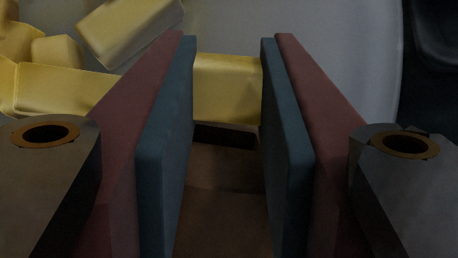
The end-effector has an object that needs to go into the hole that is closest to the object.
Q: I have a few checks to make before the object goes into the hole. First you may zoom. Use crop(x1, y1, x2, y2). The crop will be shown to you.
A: crop(150, 30, 340, 220)
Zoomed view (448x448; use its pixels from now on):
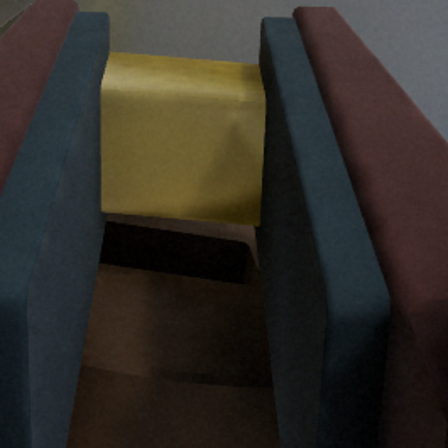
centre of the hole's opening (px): (154, 248)
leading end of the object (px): (168, 195)
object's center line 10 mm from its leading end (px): (175, 93)
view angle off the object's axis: 68.8°
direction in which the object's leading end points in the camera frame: [-0.07, 0.92, 0.39]
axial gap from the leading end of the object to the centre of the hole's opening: 0.78 cm
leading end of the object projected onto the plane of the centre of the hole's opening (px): (155, 272)
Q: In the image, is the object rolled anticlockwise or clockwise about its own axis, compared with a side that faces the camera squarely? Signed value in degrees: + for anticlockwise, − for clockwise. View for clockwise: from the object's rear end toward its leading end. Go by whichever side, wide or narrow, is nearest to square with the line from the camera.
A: -3.5
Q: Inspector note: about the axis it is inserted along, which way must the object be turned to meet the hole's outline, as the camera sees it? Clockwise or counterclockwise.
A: counterclockwise
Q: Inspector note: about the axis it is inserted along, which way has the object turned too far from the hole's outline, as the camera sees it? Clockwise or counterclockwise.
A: clockwise
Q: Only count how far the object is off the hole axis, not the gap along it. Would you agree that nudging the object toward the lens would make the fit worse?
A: Yes
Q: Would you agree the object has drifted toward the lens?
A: Yes
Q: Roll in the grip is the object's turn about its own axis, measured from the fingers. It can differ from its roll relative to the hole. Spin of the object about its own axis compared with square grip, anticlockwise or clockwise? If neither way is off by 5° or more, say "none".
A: none
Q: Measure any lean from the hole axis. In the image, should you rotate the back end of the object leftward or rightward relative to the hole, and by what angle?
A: Rightward, 5.7°
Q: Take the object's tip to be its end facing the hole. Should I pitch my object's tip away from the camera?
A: No.
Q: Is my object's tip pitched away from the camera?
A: Yes.
